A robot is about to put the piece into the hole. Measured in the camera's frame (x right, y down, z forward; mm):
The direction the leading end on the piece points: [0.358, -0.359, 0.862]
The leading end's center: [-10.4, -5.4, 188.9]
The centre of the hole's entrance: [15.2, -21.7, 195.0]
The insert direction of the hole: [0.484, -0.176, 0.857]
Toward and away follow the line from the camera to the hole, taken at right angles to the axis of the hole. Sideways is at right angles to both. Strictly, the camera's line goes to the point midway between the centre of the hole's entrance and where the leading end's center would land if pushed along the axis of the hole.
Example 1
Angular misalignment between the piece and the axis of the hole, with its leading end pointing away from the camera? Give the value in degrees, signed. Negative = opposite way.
4.5

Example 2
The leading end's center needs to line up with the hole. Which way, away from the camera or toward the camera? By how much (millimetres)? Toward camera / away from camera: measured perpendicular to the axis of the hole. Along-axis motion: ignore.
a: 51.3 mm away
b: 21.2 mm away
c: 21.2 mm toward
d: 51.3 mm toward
c

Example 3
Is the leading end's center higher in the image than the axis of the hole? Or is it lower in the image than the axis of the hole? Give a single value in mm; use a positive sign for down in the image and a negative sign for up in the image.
9.4

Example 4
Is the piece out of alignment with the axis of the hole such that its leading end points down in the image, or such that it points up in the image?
Up
